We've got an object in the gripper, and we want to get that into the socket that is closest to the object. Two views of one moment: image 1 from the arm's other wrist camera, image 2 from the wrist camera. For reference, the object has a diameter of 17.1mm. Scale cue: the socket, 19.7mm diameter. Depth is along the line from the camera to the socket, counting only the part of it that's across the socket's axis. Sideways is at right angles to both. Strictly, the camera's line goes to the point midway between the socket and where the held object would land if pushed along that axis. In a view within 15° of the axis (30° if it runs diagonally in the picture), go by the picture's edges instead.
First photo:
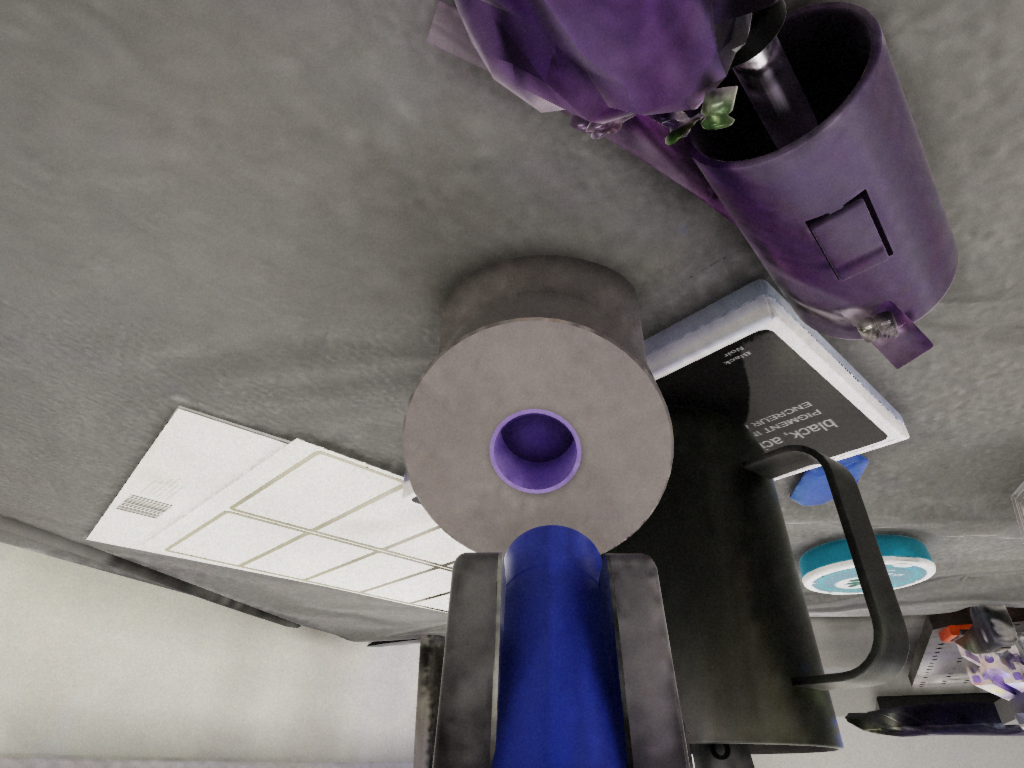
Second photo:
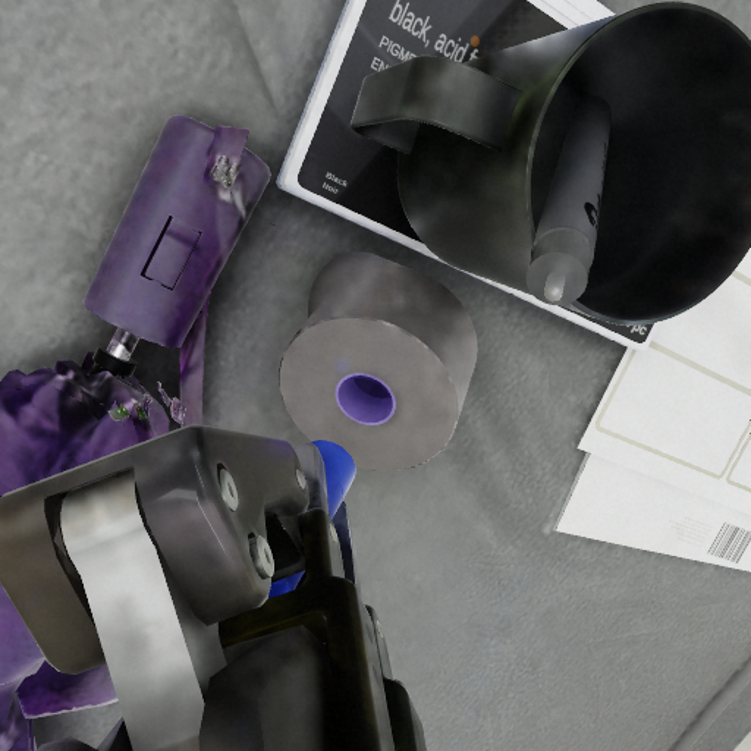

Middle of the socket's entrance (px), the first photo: [535, 452]
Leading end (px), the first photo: [552, 567]
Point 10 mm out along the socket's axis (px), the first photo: [533, 470]
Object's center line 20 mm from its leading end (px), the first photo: [554, 653]
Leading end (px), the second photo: [328, 463]
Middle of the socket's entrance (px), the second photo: [365, 399]
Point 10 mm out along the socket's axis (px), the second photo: [356, 416]
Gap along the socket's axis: 0.0404 m
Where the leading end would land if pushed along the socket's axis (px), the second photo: [368, 386]
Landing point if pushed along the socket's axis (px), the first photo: [555, 465]

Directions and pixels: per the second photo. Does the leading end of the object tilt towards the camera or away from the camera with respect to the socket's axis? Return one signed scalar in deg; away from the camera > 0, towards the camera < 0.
1

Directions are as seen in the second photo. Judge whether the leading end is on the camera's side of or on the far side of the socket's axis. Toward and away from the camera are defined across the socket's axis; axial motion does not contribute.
Camera's side

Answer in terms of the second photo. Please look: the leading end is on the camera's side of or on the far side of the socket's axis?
Camera's side
